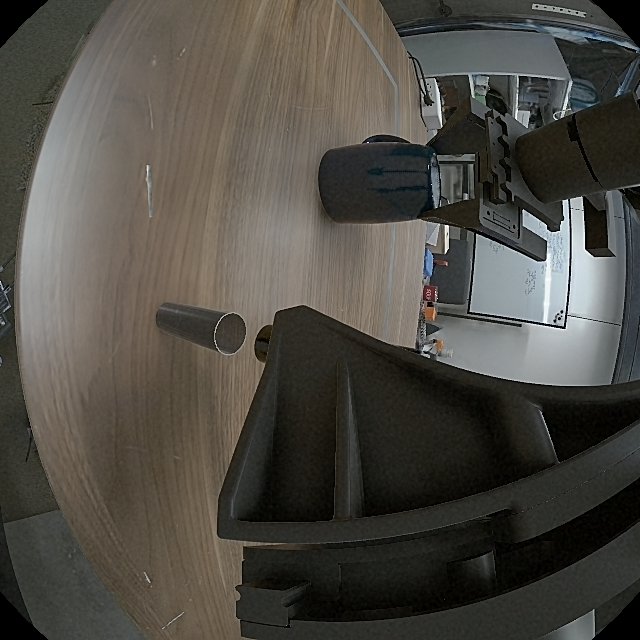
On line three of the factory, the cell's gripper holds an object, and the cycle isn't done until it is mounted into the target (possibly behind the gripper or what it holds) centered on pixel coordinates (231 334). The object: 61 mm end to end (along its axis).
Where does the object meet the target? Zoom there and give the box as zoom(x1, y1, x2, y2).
zoom(200, 290, 300, 390)
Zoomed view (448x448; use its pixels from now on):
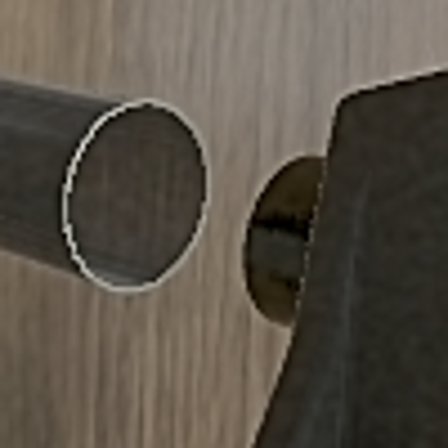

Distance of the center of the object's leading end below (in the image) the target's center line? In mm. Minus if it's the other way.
0.3

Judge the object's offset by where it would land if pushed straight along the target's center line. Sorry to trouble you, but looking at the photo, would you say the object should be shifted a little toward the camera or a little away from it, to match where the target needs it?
toward

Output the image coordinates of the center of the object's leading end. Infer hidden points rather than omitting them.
(297, 240)

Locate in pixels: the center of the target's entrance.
(141, 197)

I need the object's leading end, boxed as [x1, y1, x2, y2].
[239, 153, 350, 325]

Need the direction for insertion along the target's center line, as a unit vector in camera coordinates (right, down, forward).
[-0.85, -0.13, 0.51]

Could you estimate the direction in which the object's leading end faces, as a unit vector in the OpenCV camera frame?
[-0.87, -0.15, 0.46]

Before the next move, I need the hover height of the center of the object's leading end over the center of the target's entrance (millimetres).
17.1 mm

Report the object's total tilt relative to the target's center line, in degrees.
3°
